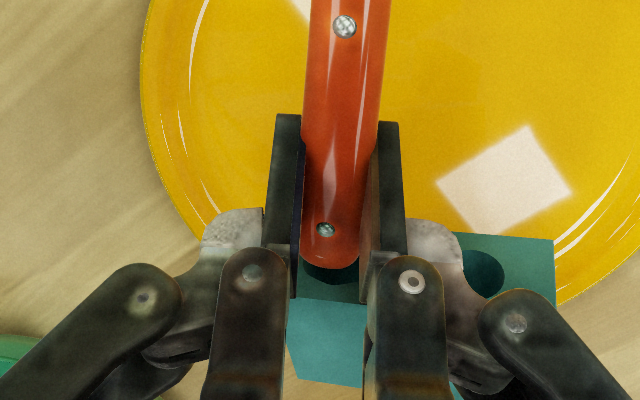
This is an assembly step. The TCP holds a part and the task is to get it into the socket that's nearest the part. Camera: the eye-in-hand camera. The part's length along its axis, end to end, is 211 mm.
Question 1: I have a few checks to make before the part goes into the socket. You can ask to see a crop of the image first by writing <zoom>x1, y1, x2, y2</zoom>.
<zoom>200, 80, 440, 320</zoom>
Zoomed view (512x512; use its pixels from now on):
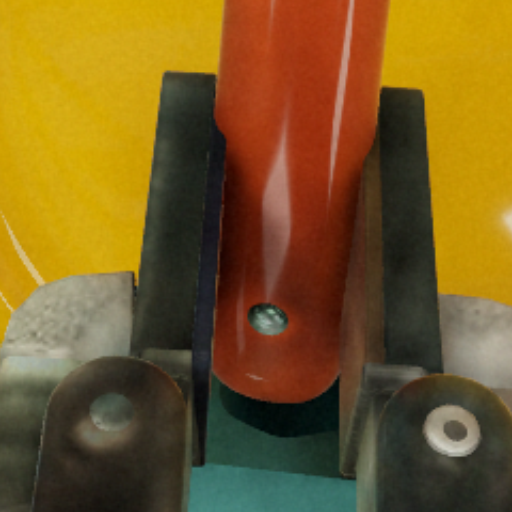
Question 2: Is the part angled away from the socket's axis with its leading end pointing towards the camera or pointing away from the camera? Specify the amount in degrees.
5° towards
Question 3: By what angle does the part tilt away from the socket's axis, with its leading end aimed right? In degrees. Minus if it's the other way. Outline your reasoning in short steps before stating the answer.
Leading end at x=270, y=386
50 mm back along its center line: x=302, y=26
If it were straight, that would be at x=205, y=59
The difference has a component of 102.6 px right
At about 10.36 px/mm, that's 102.6 / 10.36 = 9.9 mm
Its rear end leans asin(9.9 / 50) = 11° that way, so its leading end points left
So: -11
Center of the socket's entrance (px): x=295, y=385
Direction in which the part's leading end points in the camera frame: [-0.05, 0.77, 0.63]
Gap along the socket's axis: 0.4 mm
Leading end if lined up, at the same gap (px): x=294, y=383
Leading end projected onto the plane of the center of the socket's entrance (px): x=271, y=388
